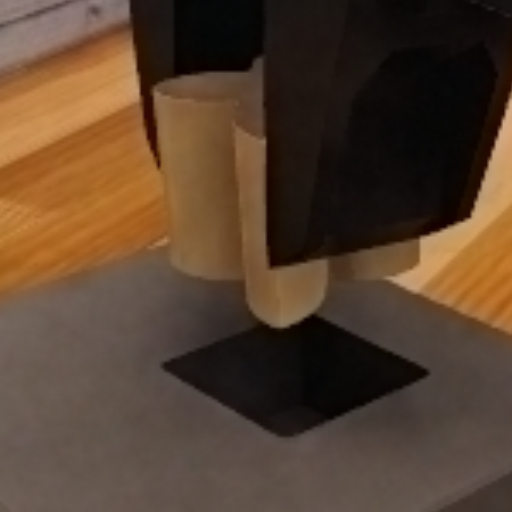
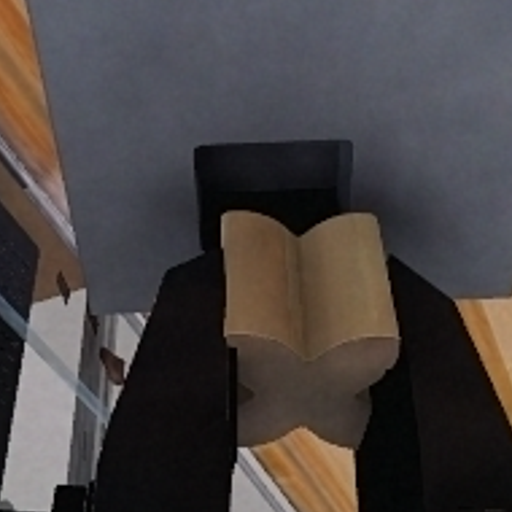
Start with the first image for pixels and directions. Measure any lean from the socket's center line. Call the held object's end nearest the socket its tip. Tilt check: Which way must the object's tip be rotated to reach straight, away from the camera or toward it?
The tip must be rotated 5° toward the camera.
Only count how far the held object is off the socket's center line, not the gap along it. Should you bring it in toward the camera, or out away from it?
In toward the camera
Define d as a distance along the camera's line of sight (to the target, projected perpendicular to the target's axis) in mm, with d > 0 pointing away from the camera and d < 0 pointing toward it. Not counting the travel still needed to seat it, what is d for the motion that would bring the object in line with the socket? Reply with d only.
-3.5
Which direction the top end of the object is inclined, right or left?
It is inclined to the left.
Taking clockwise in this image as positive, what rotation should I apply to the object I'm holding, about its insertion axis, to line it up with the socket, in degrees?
-3°
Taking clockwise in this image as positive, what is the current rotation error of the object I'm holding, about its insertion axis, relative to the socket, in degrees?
+3°
